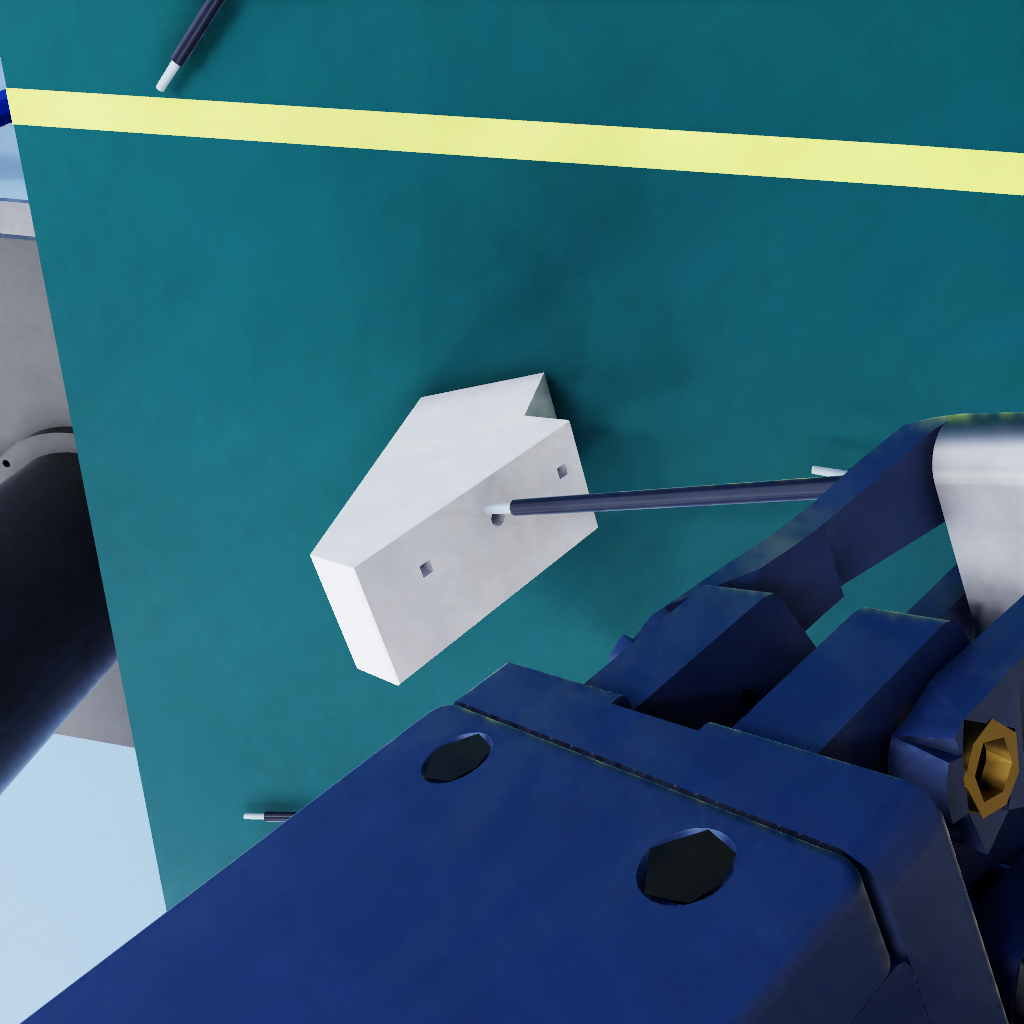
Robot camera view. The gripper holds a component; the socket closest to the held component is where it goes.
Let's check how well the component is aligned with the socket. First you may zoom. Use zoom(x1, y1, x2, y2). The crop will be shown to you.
zoom(430, 440, 560, 570)
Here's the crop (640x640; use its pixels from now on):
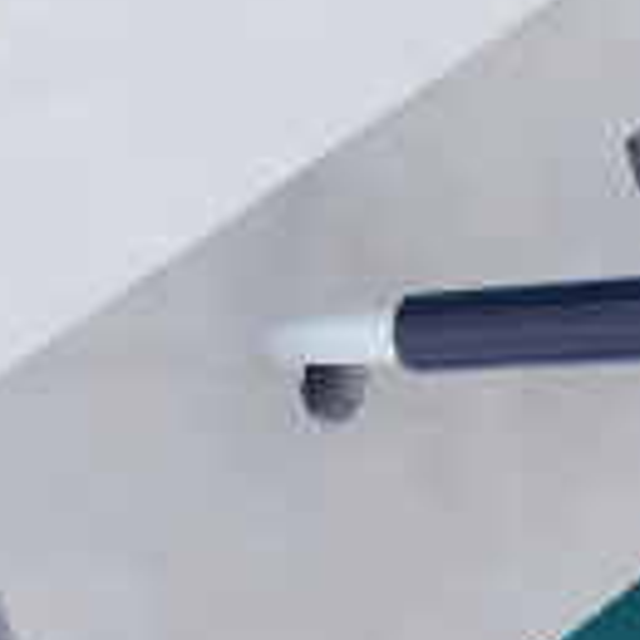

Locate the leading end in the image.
[283, 342]

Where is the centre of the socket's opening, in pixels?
[335, 381]

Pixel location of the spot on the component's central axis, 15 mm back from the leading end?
[493, 328]

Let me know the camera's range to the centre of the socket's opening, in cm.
26.1 cm

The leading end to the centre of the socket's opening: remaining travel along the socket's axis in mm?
2.6 mm

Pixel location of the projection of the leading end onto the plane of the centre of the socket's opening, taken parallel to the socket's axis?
[249, 335]

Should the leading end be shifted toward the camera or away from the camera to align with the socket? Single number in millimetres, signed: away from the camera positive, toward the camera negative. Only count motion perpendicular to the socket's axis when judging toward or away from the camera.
6.7

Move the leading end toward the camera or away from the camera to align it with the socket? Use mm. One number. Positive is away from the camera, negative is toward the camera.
6.7

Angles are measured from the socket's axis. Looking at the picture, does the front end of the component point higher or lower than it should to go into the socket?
lower
